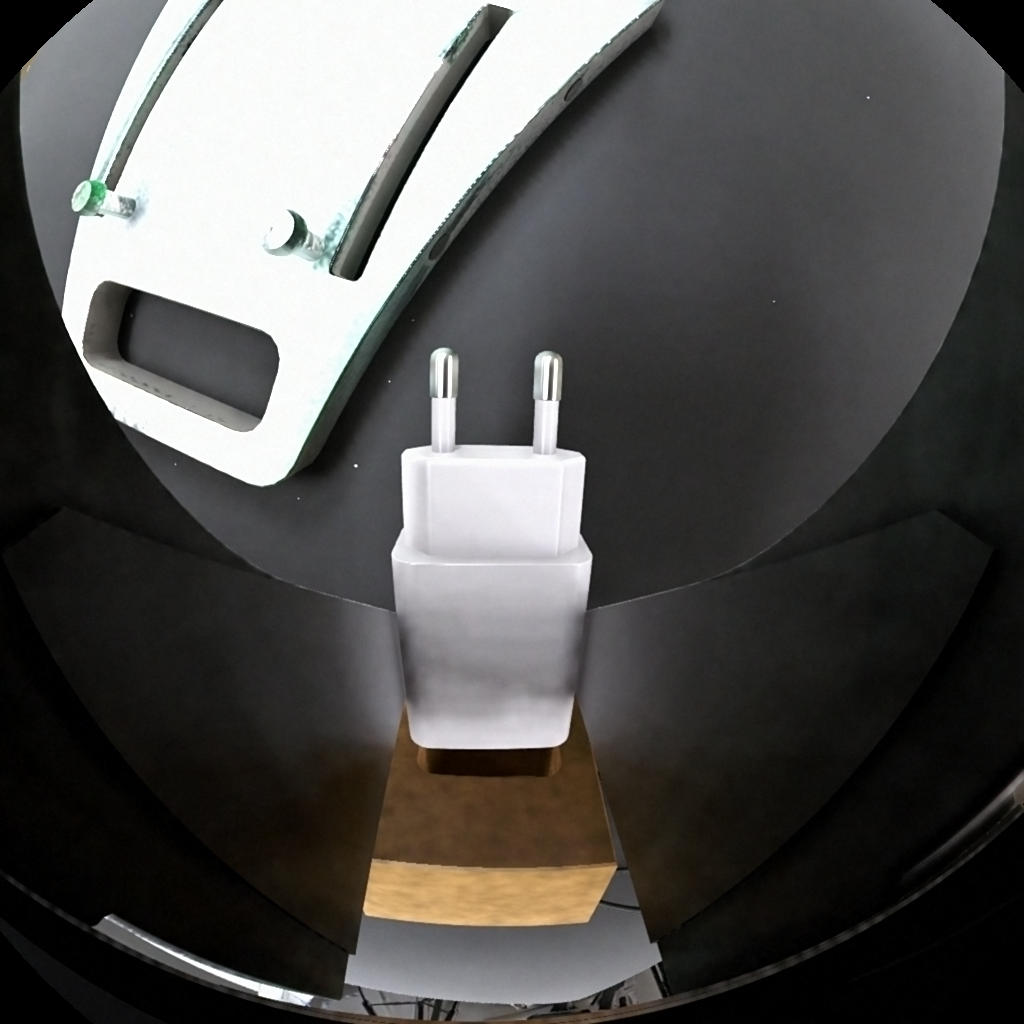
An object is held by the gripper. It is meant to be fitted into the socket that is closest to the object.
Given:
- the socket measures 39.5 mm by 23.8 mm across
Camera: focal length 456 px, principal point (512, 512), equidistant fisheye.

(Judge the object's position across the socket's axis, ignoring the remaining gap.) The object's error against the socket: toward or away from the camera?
Toward
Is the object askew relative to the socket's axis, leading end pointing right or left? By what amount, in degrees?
Right, 1 degree
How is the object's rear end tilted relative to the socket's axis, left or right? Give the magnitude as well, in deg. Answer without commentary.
Left, 1 degree
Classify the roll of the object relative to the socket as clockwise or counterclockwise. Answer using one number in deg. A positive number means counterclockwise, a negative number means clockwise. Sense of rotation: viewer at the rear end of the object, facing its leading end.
2
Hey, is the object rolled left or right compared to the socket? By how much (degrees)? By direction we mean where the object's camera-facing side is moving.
Right, 2 degrees
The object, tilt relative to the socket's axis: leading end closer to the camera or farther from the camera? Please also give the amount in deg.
Closer, 1 degree
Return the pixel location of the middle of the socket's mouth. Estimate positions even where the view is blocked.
(489, 744)
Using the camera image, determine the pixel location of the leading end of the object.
(489, 717)
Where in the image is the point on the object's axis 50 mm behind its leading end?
(492, 529)
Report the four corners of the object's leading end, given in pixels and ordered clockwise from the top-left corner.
(417, 687), (558, 687), (571, 746), (408, 747)
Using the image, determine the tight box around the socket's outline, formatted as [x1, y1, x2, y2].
[414, 713, 563, 776]
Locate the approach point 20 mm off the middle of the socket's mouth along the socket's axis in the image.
(491, 694)
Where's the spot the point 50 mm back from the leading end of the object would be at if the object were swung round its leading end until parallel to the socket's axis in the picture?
(495, 530)
